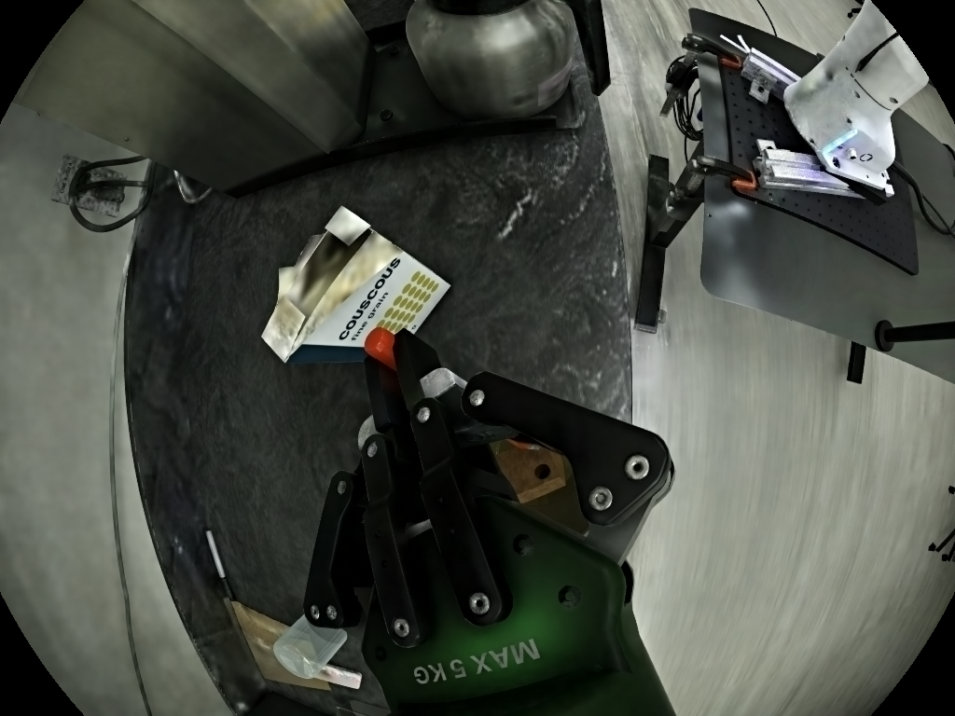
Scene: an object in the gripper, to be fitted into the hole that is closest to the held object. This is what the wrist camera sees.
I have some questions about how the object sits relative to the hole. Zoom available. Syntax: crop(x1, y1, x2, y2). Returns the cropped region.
crop(510, 410, 610, 510)
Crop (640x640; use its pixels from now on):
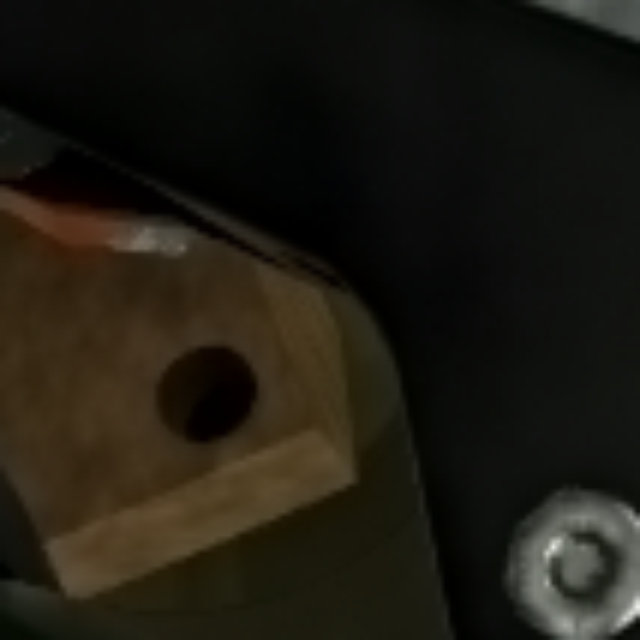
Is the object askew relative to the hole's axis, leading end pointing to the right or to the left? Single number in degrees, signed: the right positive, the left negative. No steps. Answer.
8.9
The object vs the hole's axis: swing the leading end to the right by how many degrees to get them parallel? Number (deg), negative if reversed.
-8.9
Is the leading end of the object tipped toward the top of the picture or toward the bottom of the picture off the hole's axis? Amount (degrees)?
Can't tell exactly from this view: probably between 21.0° up and 8.0° down. I'd look again from closer, or from another side.
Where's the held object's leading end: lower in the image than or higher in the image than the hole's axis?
higher
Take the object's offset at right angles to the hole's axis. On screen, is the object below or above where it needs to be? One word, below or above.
above
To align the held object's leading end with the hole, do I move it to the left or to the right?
left
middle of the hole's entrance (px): (206, 393)
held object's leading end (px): (190, 250)
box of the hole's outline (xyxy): [156, 345, 256, 441]
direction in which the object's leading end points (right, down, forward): [0.55, 0.46, 0.69]
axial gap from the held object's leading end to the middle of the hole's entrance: 28.6 mm
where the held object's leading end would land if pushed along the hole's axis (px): (260, 347)
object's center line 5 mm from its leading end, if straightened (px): (176, 231)
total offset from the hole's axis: 8.2 mm
